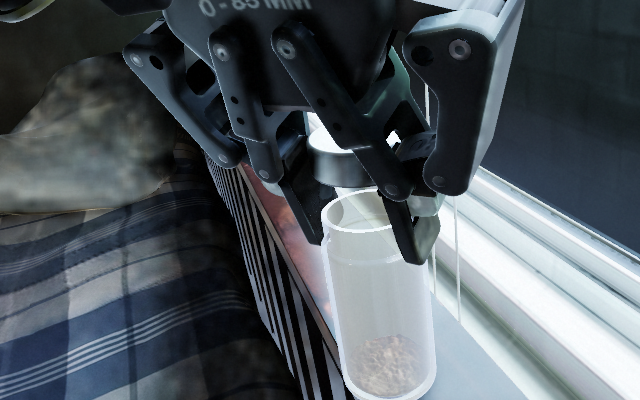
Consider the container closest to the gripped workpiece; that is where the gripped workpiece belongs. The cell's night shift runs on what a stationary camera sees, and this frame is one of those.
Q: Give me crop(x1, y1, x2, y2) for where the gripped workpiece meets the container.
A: crop(290, 100, 460, 270)
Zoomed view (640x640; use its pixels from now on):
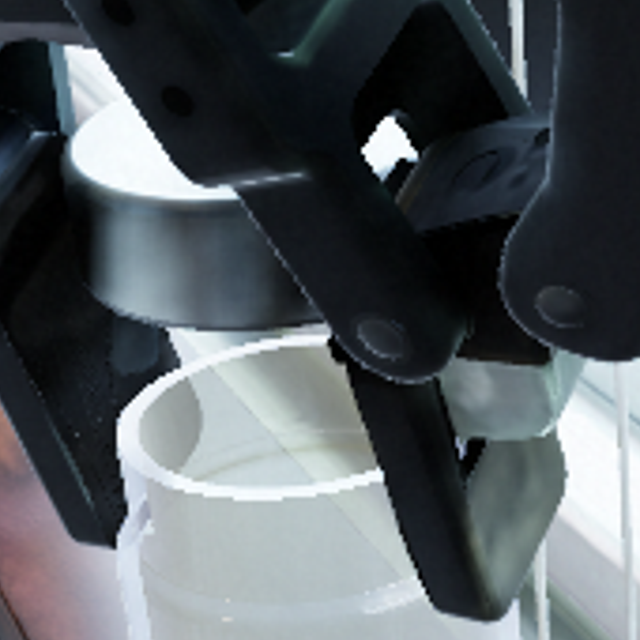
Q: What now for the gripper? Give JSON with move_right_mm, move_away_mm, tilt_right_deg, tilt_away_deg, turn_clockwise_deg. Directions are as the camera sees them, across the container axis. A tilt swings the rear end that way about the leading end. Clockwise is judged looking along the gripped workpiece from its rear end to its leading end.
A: {"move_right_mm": -1.8, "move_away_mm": -4.5, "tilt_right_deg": 0, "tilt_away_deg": 1, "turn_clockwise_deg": 0}
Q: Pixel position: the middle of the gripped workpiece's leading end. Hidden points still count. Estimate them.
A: (288, 240)
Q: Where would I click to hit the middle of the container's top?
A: (294, 410)
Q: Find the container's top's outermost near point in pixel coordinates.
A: (305, 496)
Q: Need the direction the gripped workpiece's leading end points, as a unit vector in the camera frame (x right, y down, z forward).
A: [0.16, 0.89, 0.43]
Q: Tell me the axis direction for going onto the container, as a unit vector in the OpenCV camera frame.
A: [0.16, 0.90, 0.42]
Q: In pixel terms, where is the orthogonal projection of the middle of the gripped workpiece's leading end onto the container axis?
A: (273, 258)
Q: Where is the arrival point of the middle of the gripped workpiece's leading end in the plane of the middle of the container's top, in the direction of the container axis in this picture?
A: (308, 390)
